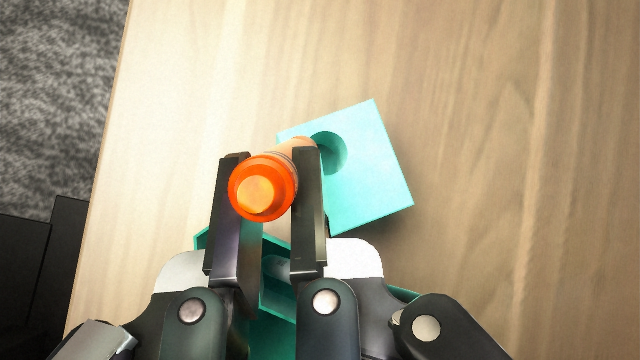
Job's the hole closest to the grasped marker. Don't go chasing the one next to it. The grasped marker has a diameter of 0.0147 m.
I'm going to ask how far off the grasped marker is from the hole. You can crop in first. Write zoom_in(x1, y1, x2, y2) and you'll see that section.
zoom_in(230, 80, 400, 250)
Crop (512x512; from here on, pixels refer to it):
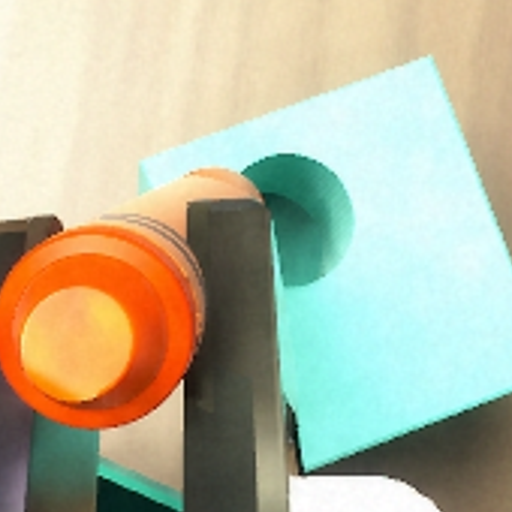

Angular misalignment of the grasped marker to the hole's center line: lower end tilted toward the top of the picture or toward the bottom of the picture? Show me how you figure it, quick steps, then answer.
Lower end at [214, 218]
50 mm back along its center line: [177, 252]
If it were straight, that would be at [241, 155]
The difference has a component of 95.3 px toward the bottom of the picture
At about 9.22 px/mm, that's 95.3 / 9.22 = 10.3 mm
Its back end leans asin(10.3 / 50) = 12° that way, so its lower end points toward the top of the picture
Answer: Up

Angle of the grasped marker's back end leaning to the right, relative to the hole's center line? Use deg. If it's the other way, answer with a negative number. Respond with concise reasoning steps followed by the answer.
Lower end at [214, 218]
50 mm back along its center line: [177, 252]
If it were straight, that would be at [241, 155]
The difference has a component of 63.1 px to the left
At about 9.3 px/mm, that's 63.1 / 9.3 = 6.8 mm
Its back end leans asin(6.8 / 50) = 8° that way, so its lower end points to the right
Answer: -8

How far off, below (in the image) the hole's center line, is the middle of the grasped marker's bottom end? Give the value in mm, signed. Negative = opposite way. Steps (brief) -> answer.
Lower end at [214, 218], hole at [287, 220]
Gap along the axis ≈ 4.4 mm
Pushed straight in, it lands at [213, 222]
Its miss has a component of 3.3 px toward the bottom of the picture
Scale that way ≈ 7.0 px/mm
Offset = 3.3 / 7.0 = 0.5 mm
Answer: 0.5
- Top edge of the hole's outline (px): [287, 153]
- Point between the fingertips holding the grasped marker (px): [139, 279]
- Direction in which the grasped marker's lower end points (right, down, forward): [0.05, -0.12, 0.99]
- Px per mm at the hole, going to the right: 7.0
